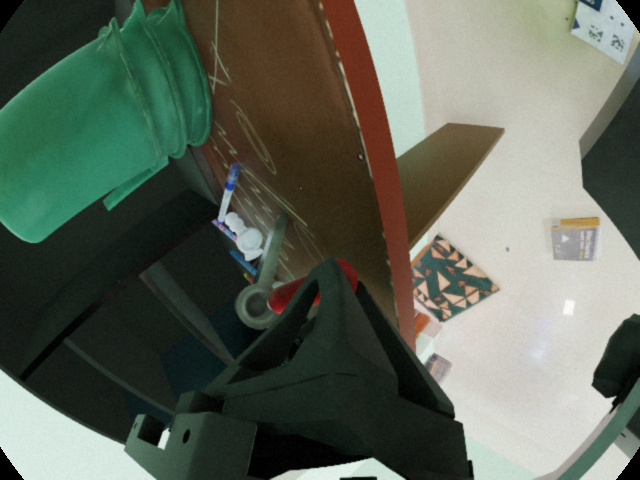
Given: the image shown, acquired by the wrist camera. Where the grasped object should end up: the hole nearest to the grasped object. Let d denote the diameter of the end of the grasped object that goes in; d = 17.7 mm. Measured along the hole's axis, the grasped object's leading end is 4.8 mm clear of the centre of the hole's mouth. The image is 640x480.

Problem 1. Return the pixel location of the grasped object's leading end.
(272, 303)
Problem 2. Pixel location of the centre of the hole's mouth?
(259, 306)
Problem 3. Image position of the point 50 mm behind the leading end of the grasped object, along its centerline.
(325, 284)
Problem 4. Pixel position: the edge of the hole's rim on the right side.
(273, 306)
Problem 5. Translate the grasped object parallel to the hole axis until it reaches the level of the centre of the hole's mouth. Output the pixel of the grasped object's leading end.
(271, 303)
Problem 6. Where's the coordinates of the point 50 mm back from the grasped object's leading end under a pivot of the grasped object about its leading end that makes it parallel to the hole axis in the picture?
(289, 303)
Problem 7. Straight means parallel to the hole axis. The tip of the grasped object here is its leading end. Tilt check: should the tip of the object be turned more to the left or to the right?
right
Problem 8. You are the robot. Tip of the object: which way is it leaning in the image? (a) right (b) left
b
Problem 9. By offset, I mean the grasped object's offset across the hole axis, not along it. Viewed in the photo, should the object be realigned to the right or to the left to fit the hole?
Left
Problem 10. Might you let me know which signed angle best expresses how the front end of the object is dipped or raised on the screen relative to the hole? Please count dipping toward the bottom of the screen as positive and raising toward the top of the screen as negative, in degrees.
+12°
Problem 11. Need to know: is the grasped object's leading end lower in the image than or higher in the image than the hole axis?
higher
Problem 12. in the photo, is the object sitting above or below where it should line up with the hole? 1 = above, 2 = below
1
